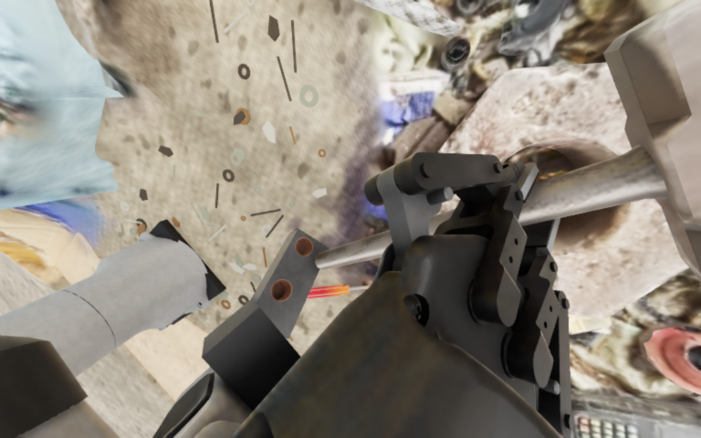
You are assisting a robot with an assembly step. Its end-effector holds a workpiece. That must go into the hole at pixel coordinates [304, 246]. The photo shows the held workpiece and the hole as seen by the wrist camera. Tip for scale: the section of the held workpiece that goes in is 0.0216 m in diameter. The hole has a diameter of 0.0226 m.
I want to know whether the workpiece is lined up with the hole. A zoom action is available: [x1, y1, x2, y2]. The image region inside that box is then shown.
[280, 220, 380, 320]
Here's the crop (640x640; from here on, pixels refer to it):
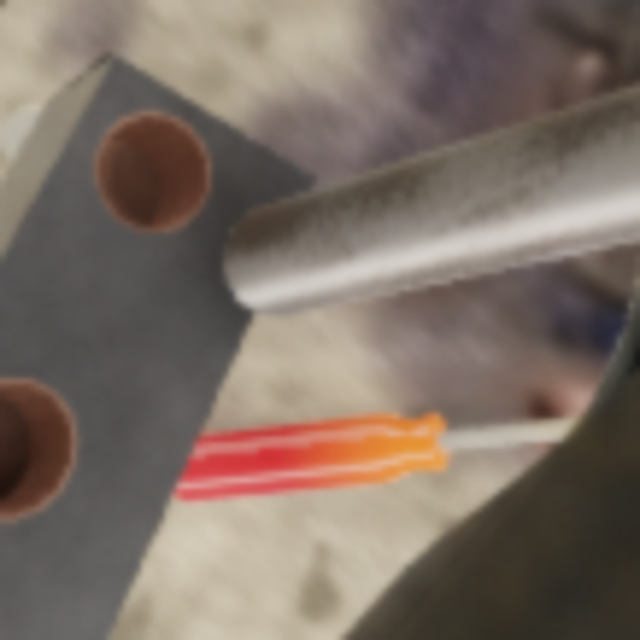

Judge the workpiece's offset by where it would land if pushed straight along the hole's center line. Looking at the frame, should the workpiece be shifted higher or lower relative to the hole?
Higher

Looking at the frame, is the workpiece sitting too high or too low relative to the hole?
Too low

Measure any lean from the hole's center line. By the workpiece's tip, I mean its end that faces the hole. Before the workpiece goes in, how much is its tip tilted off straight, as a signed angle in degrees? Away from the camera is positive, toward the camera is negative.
-8.1°

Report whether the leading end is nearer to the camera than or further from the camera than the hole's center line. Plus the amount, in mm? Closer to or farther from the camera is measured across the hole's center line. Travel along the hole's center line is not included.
9.5 mm further

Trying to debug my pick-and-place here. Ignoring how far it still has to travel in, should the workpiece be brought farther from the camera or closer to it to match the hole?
Closer
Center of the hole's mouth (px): [154, 171]
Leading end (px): [267, 262]
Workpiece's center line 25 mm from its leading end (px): [343, 242]
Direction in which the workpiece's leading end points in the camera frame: [-0.65, 0.29, 0.70]
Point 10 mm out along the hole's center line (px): [173, 162]
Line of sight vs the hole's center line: 23.7°

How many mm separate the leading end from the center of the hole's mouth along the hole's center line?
Hard to tell from this far: roughly 0 to 21 mm. A closer look would settle it.
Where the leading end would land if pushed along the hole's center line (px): [234, 271]
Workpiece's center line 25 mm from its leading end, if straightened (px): [327, 245]
